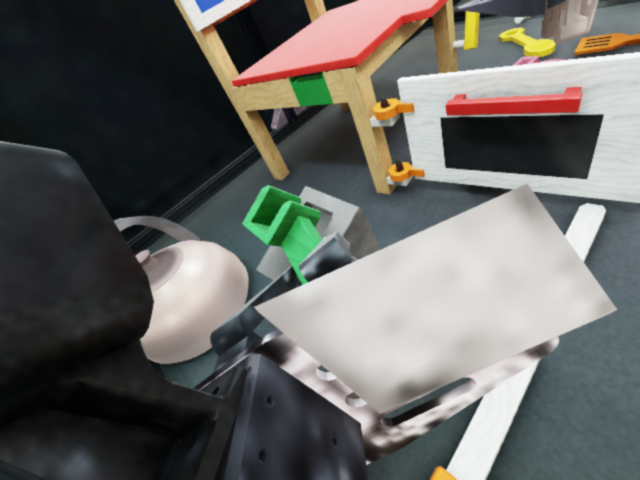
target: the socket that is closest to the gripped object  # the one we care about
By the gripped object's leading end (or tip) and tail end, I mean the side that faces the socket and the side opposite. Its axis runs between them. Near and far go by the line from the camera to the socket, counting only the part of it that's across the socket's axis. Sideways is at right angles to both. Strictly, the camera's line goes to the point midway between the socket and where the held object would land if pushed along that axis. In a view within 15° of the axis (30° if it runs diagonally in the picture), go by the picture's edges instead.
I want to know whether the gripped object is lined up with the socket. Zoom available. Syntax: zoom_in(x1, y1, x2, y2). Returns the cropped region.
zoom_in(240, 150, 390, 300)
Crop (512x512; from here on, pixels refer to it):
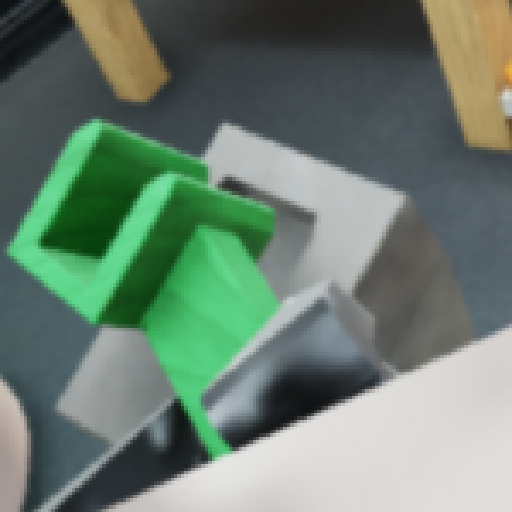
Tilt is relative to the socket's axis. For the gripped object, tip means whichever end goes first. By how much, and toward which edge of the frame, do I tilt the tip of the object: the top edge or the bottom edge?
13° toward the bottom edge
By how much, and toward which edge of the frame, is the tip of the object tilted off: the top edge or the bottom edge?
13° toward the top edge
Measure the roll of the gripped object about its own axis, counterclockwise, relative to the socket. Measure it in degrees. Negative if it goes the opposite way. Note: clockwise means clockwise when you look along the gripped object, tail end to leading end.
-10
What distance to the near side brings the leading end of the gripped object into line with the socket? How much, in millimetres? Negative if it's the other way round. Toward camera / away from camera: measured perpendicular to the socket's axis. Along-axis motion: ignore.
-3.3
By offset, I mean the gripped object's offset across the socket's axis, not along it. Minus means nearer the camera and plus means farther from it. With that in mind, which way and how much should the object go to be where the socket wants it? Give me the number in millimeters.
+3.3 mm
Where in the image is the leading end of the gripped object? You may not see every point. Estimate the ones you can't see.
[206, 247]
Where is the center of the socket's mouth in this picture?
[232, 261]
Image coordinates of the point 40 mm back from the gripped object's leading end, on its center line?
[88, 218]
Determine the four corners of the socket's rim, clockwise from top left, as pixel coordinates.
[220, 172], [324, 216], [244, 356], [144, 303]
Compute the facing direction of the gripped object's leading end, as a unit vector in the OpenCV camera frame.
[0.45, 0.08, 0.89]
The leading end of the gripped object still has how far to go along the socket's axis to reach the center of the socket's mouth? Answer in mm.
15.3 mm
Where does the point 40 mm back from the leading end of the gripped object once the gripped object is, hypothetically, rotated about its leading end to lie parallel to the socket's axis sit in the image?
[104, 159]
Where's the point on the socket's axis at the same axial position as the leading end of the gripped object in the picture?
[201, 233]
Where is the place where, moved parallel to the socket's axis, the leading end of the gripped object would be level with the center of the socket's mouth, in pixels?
[237, 274]
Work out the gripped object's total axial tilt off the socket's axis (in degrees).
15 degrees
